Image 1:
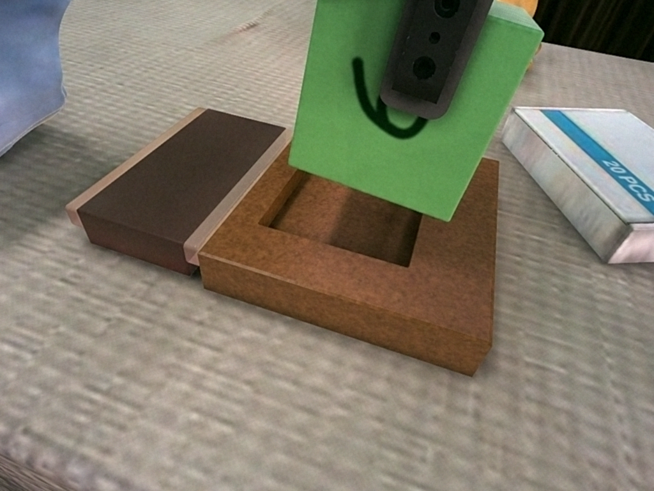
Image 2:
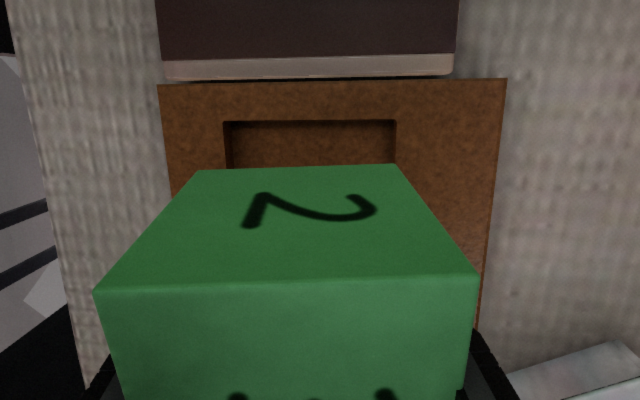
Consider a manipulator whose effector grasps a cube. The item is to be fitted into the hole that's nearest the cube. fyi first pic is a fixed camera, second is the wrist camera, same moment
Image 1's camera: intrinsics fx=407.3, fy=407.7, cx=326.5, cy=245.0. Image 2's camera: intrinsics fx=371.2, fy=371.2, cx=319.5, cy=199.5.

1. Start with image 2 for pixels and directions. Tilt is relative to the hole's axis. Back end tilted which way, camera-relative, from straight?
Away from the camera.

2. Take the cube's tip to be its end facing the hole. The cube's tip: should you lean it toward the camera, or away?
away

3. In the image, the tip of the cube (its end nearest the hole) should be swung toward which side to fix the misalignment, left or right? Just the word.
right

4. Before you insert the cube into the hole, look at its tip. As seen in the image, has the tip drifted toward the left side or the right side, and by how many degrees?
The left side, 8 degrees

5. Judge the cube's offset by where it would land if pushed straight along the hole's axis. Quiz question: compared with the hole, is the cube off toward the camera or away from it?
Away from it

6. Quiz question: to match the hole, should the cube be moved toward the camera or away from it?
Toward it
